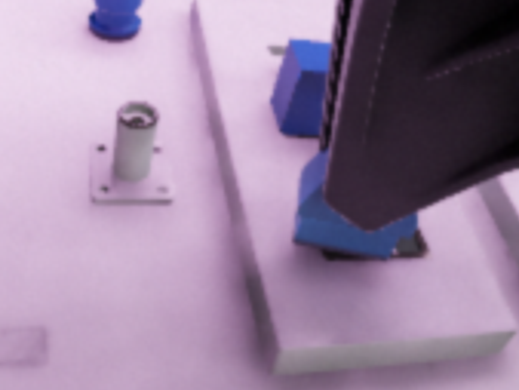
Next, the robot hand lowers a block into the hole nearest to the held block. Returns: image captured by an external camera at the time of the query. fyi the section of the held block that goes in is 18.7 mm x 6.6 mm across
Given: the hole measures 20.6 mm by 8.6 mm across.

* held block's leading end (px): (340, 240)
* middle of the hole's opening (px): (371, 237)
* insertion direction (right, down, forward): [-0.33, 0.65, 0.68]
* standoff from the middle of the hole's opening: 0.0030 m
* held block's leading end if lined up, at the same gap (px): (376, 227)
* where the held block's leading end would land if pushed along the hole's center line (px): (336, 250)
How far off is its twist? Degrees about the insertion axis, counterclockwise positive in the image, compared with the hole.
-15
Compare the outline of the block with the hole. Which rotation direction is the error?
Clockwise
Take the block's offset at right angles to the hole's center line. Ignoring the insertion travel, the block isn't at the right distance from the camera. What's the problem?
It's too close to the camera.
